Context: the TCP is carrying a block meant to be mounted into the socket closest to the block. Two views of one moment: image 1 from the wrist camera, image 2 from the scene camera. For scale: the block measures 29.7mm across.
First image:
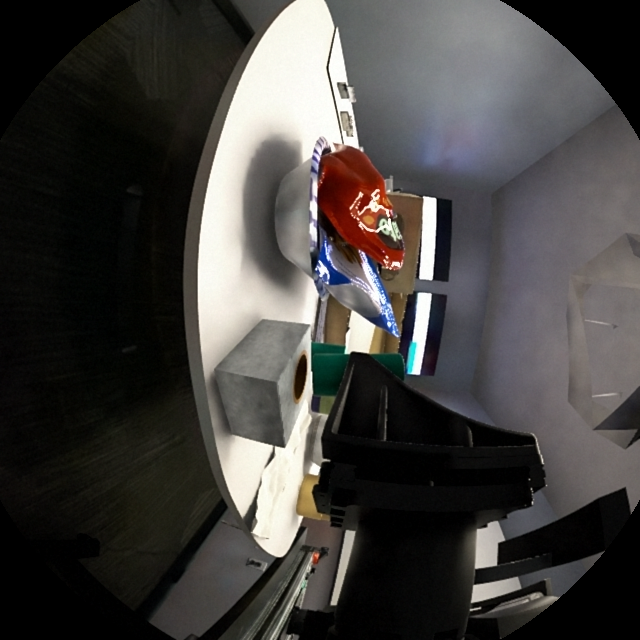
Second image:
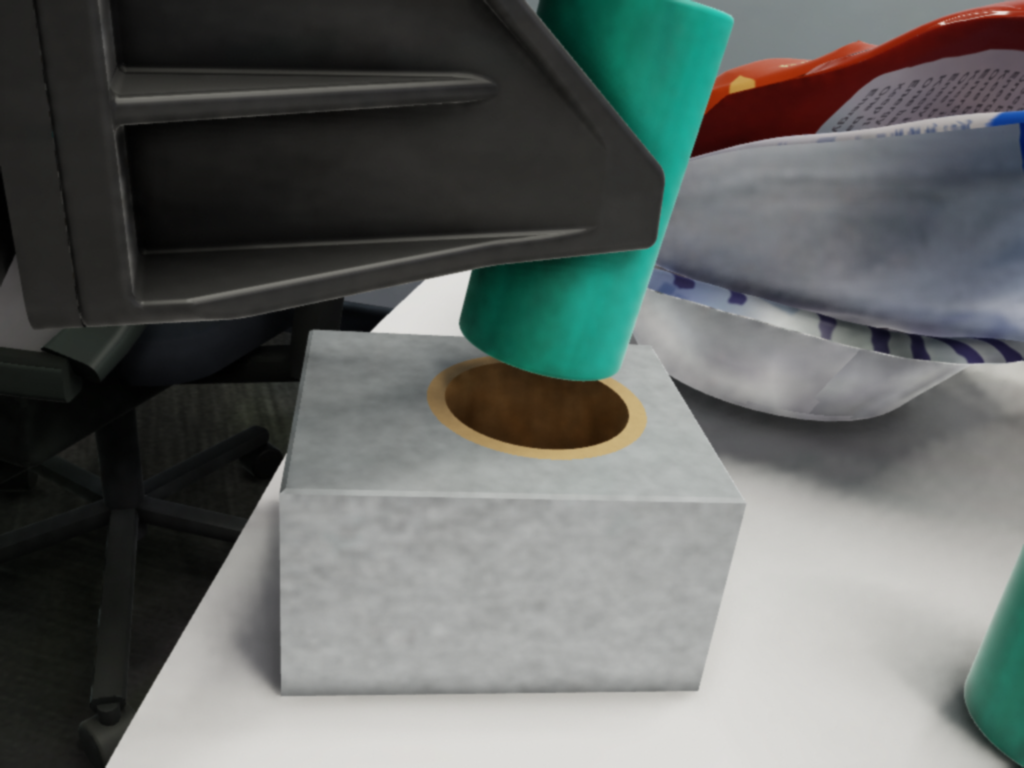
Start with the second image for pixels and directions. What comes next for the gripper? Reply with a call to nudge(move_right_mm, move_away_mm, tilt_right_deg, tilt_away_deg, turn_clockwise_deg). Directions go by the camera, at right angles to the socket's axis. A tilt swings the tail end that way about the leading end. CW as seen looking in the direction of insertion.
nudge(0.9, -3.5, -8, -5, 0)
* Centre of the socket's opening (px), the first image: (301,377)
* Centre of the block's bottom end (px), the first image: (314,375)
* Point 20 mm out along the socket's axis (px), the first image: (329,381)
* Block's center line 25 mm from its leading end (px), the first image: (350,375)
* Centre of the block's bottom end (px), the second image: (539,346)
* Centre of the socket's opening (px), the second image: (537,402)
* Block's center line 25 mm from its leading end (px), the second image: (578,210)
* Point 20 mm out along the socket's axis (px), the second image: (550,297)
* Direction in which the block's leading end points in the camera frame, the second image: [-0.25, 0.89, 0.37]
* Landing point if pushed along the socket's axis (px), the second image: (533,392)
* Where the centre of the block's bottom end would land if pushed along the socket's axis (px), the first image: (301,373)
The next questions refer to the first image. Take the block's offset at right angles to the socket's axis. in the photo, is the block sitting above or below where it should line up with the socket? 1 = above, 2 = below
1
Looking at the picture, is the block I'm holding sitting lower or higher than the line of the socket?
higher
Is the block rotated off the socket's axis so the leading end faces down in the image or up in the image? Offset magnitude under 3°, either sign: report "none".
Down
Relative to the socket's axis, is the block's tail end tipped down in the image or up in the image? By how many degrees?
8° up
